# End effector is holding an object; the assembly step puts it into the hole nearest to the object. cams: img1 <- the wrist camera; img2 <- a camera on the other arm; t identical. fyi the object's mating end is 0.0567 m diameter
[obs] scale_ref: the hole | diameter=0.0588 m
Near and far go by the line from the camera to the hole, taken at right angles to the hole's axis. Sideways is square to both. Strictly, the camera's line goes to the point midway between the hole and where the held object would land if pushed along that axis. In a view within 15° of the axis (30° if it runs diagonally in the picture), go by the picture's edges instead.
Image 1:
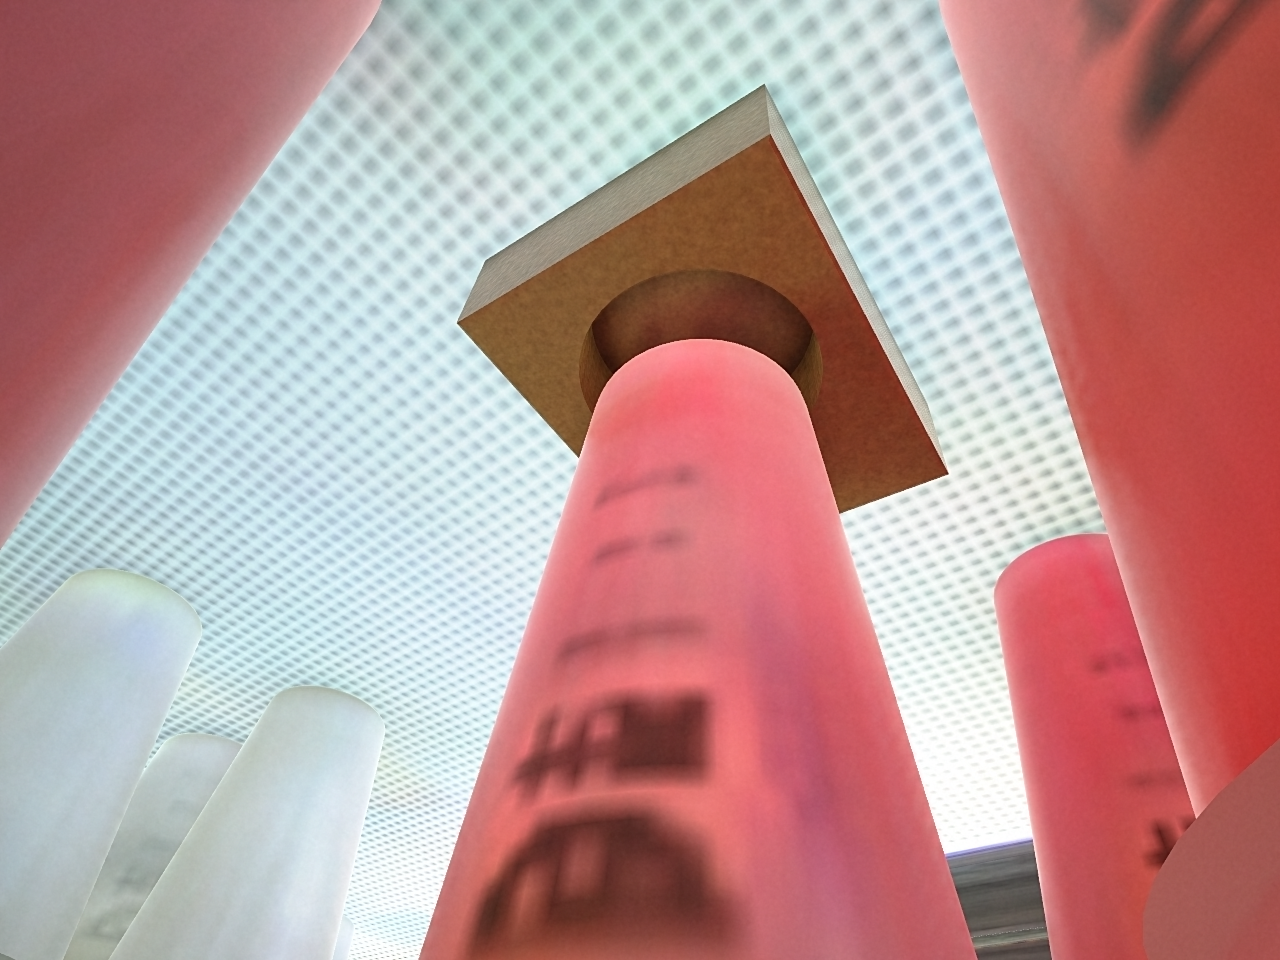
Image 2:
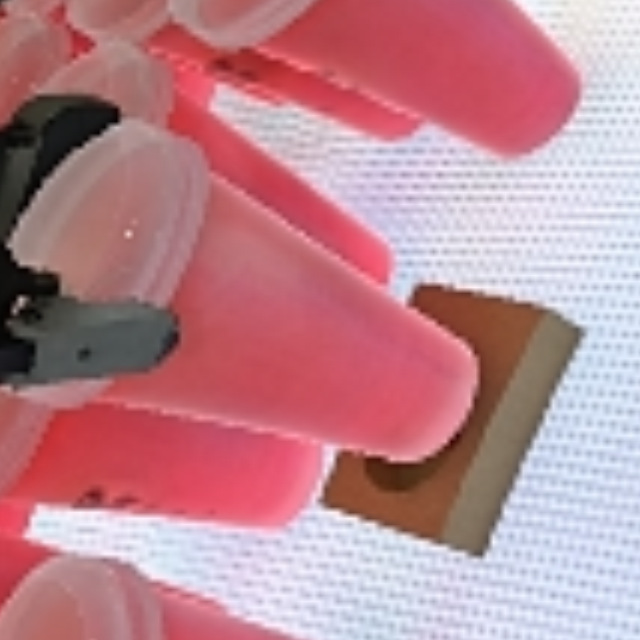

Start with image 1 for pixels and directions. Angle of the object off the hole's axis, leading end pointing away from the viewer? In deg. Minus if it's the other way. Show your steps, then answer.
If it were straight, the object would be seen about 39° from end-on
It's seen about 38° from end-on
Its tail end leans 39 - 38 = 1° toward the viewer, so its leading end points away from the viewer
Answer: 1
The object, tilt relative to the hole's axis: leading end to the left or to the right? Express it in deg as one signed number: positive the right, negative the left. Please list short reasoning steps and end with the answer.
Leading end at (699, 425)
50 mm back along its center line: (698, 577)
If it were straight, that would be at (694, 579)
The difference has a component of 4.2 px to the right
At about 4.91 px/mm, that's 4.2 / 4.91 = 0.9 mm
Its tail end leans asin(0.9 / 50) = 1° that way, so its leading end points to the left
Answer: -1
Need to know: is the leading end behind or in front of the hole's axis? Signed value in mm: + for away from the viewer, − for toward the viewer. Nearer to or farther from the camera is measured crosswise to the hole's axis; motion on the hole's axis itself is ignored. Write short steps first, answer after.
Image 1: leading end at (699, 425), hole at (699, 379)
Image 2: leading end at (429, 401), hole at (414, 424)
Let g be the gap along the axis, d the offset away from image 1's camera, and s the offset to the right in image 1
s ≈ 0.6 mm
In image 1 it looks 11.4 mm out along the axis: 0.58 g + 0.81 d = 11.4
In image 2 it looks -1.3 mm out along the axis: 0.72 g - 0.32 d + 0.61 s = -1.3
Solving: g = 3.0 mm, d = 11.9 mm
Answer: 11.9
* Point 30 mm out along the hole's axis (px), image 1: (695, 461)
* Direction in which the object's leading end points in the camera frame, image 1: [0.06, -0.67, 0.74]
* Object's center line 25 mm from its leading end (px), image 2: (391, 384)
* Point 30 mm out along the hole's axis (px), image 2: (368, 405)
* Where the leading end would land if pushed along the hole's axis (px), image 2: (434, 403)
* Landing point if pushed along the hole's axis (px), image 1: (700, 418)
